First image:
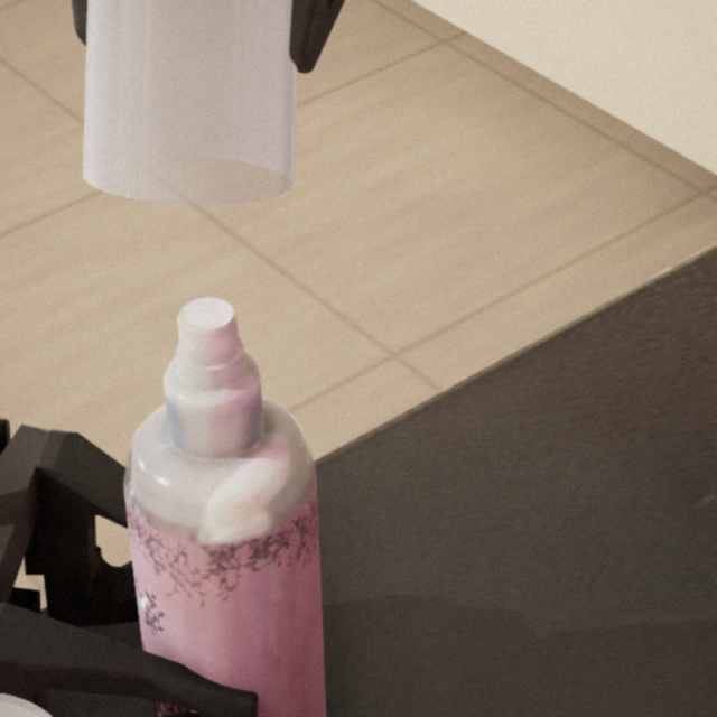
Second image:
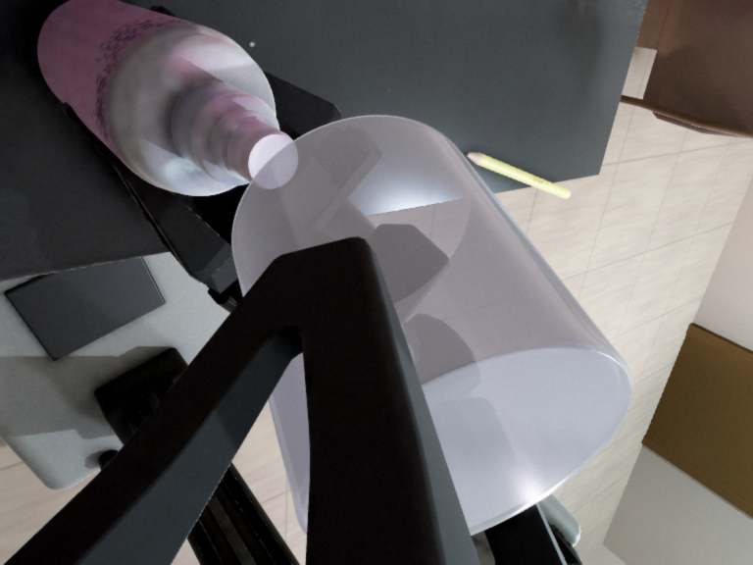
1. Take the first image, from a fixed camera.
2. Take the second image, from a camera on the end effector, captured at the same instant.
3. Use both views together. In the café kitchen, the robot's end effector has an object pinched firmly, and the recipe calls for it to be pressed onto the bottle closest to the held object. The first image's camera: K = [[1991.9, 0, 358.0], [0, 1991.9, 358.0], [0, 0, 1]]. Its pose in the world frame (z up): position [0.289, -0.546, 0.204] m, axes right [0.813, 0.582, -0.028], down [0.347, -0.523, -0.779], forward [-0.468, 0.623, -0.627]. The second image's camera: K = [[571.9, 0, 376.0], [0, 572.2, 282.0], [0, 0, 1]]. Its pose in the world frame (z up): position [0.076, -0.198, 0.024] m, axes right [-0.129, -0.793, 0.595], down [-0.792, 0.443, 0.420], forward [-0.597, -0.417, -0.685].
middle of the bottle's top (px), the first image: (206, 313)
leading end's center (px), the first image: (189, 179)
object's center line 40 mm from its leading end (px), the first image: (193, 13)
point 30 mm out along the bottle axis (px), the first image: (197, 215)
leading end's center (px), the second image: (358, 231)
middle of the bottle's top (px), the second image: (273, 161)
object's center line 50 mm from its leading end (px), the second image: (459, 438)
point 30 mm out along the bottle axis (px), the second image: (340, 201)
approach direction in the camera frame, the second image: [-0.60, -0.42, 0.69]
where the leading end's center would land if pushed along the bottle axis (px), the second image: (270, 176)
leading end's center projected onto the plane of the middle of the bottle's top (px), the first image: (201, 306)

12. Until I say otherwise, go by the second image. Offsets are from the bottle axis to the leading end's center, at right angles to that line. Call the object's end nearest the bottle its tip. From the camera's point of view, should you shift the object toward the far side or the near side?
The near side

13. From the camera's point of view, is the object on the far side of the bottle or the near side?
The far side

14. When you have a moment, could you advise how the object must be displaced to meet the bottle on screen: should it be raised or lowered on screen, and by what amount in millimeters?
Raised, 3 mm

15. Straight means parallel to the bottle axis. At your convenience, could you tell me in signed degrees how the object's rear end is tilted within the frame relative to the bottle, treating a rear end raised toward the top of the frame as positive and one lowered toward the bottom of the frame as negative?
-20°

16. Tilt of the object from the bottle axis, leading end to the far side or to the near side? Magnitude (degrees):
far side, 7 deg

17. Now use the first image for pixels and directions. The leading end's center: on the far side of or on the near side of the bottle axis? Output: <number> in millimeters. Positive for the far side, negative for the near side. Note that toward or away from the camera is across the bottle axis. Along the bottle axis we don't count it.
3

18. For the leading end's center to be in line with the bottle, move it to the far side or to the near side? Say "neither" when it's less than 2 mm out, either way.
near side

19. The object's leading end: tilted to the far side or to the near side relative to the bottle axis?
near side

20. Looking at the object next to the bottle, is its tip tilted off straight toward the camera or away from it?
Its tip is tilted off toward the camera.
